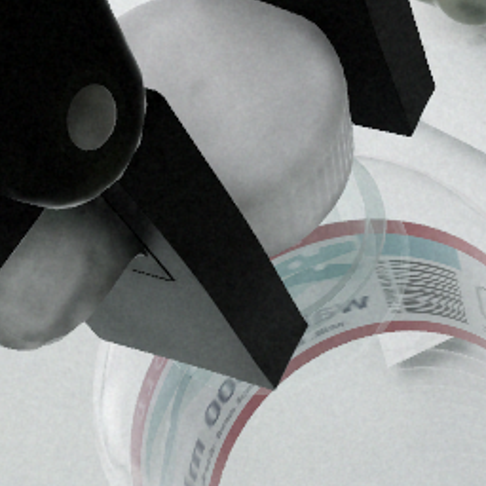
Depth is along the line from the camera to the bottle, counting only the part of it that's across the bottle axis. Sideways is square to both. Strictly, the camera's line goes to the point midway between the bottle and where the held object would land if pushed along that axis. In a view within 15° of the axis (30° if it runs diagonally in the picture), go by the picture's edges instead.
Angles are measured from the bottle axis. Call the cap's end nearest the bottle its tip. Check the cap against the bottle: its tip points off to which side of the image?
Left
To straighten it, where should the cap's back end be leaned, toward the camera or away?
It should be leaned away from the camera.
